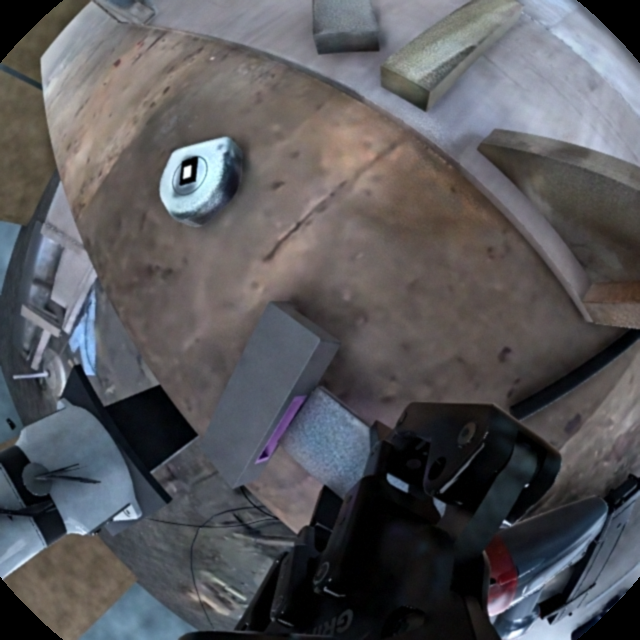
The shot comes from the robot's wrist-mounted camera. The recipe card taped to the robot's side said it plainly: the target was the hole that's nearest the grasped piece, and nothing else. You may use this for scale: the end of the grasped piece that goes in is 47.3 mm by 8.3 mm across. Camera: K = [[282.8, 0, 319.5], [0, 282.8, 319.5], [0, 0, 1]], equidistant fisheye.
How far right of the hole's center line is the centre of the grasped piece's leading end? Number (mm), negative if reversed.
16.1
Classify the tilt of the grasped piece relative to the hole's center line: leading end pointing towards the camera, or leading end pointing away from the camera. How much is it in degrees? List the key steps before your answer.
If it were straight, the grasped piece would be seen about 68° from end-on
It's seen about 69° from end-on
Its back end leans 69 - 68 = 1° away from the camera, so its leading end points towards the camera
Answer: 1° towards
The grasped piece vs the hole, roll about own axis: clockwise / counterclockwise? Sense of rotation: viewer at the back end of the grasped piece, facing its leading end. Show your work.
Across its leading end, its midline runs from (280, 441) to (318, 384)
Matched to the hole, that would run from (281, 440) to (316, 384)
So it's rolled about 5° clockwise
Answer: clockwise
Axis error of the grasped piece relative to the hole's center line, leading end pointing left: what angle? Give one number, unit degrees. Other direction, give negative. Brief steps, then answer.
Leading end at (298, 414)
30 mm back along its center line: (333, 445)
If it were straight, that would be at (333, 445)
The difference has a component of 0.3 px right
At about 1.68 px/mm, that's 0.3 / 1.68 = 0.2 mm
Its back end leans asin(0.2 / 30) = 0° that way
Answer: 0
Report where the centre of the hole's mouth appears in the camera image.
(279, 431)
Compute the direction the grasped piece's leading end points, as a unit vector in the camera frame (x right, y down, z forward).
[-0.72, -0.49, 0.49]
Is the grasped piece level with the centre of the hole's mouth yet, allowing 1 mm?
yes
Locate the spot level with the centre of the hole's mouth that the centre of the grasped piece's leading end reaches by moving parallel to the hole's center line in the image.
(298, 414)
